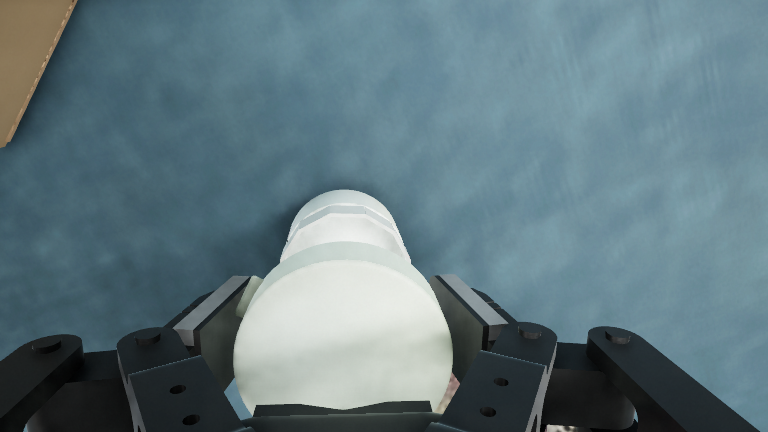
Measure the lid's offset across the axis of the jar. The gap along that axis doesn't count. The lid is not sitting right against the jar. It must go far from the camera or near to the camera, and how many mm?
Far from the camera, by 6.7 mm.

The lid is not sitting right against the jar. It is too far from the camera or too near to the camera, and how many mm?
Too near to the camera, by 6.7 mm.

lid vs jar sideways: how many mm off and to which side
1.3 mm, left

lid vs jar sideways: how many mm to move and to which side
1.3 mm, right
